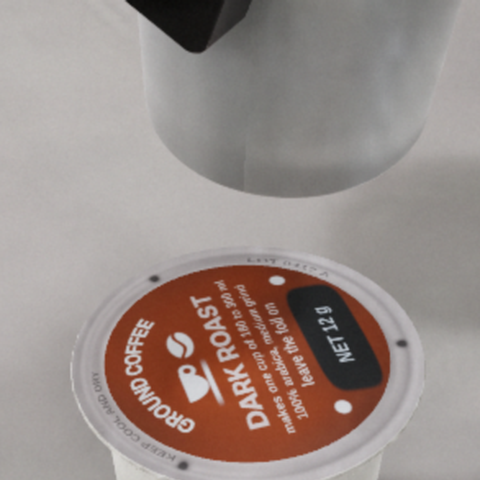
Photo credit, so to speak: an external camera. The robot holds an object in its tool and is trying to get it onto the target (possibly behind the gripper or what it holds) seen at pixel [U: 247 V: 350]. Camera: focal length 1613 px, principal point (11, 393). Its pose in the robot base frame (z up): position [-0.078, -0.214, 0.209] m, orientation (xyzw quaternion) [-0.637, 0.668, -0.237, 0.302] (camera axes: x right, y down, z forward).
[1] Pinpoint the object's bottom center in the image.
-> (285, 99)

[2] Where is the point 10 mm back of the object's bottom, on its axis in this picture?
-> (291, 41)

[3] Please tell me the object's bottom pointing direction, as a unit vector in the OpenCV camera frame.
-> [0.06, 0.58, 0.81]

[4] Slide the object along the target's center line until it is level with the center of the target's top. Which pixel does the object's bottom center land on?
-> (280, 298)

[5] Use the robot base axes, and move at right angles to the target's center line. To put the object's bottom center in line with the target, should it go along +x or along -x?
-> -x

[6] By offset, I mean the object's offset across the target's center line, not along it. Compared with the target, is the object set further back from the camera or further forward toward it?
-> Further back

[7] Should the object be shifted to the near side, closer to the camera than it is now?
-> Yes

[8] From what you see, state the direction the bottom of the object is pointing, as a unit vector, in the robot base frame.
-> [0.16, 0.04, -0.99]

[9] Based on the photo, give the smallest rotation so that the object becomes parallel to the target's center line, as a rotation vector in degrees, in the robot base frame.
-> [-2, 9, 0]

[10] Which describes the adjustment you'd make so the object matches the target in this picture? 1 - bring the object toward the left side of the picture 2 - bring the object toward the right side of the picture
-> 1

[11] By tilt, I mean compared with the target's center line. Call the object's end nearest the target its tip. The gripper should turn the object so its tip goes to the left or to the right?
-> So the tip goes to the right.

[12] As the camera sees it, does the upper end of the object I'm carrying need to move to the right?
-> No

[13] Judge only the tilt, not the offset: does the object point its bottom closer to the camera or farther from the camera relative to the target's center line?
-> farther
